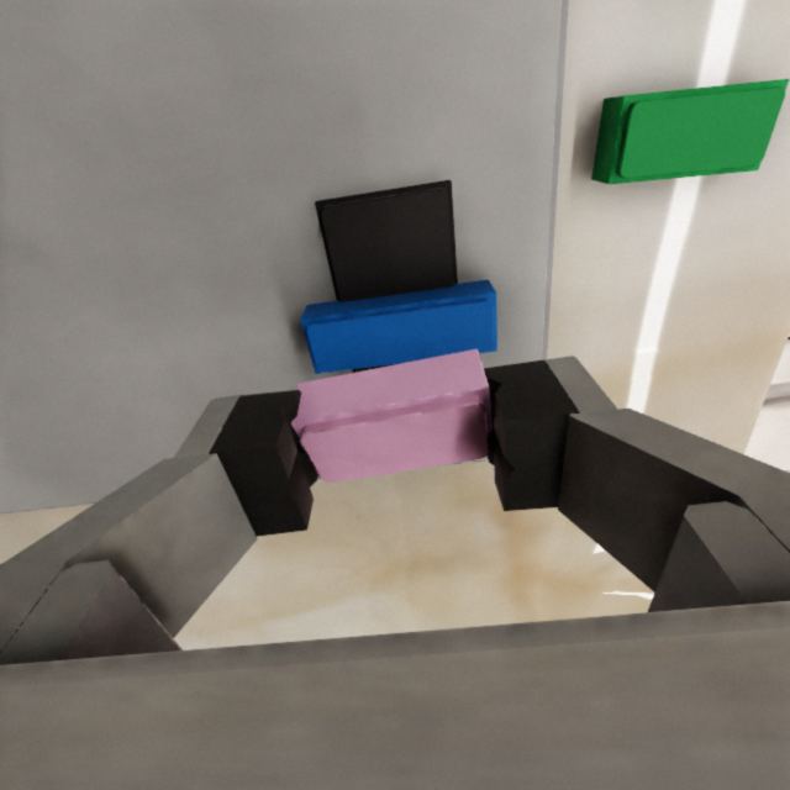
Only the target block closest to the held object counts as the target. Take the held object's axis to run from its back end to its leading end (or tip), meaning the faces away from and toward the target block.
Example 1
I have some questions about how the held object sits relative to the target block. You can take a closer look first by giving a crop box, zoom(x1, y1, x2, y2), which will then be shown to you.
zoom(220, 250, 580, 610)
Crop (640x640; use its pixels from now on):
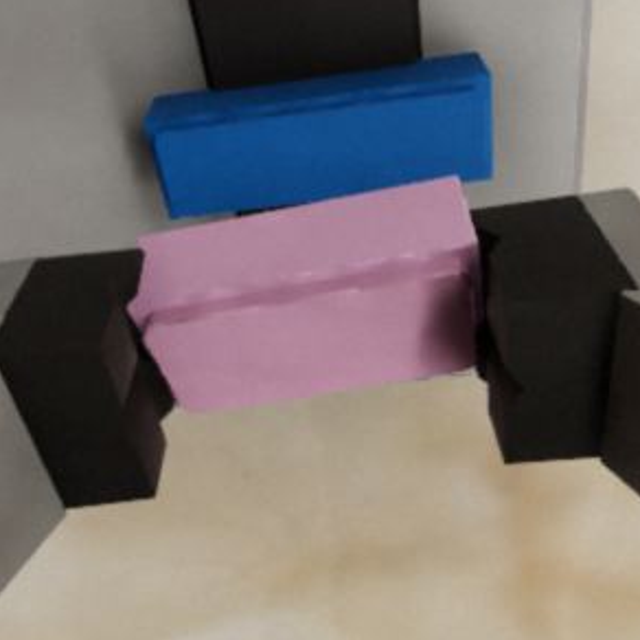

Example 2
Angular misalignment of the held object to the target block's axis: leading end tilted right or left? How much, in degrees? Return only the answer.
Left, 1 degree

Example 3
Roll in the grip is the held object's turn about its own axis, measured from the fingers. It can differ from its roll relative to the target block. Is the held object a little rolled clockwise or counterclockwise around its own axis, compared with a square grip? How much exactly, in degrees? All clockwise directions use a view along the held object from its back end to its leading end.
Counterclockwise, 5 degrees

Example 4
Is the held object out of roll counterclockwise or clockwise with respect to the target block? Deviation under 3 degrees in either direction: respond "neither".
Counterclockwise

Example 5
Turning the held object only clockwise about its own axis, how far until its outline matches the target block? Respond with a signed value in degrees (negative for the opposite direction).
+4

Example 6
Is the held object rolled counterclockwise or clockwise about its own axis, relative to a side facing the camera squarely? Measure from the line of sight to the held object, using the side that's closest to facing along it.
Counterclockwise

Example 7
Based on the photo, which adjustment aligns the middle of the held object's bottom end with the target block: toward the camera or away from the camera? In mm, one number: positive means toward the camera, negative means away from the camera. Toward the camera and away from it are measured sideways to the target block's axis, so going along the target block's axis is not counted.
-2

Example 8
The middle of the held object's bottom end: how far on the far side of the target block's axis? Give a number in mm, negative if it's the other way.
-2

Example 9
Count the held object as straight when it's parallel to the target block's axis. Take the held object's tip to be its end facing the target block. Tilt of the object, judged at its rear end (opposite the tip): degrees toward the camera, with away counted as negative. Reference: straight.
-10°

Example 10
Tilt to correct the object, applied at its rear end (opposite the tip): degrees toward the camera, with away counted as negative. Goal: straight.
10°

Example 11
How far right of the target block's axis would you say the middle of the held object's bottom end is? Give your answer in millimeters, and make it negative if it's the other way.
-2

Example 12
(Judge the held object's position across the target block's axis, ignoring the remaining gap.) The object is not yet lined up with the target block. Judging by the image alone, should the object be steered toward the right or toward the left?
Toward the right

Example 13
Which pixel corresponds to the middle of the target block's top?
(321, 157)

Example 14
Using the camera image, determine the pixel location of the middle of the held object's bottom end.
(310, 265)

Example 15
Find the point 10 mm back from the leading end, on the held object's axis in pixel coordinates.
(314, 337)

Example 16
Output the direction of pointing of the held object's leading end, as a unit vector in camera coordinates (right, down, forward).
[-0.04, -0.67, 0.74]

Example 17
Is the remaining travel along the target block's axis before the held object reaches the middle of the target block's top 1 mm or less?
No

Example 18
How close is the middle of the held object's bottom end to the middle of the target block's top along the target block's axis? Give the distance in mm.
30 mm

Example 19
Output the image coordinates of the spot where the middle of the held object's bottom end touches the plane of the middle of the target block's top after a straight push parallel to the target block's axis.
(309, 144)

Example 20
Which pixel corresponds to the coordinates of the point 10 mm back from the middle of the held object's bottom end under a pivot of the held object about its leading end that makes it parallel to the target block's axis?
(311, 324)

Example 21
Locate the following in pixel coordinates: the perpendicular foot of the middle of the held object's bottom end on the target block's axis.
(326, 280)

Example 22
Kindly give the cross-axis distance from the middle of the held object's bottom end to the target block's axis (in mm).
3 mm
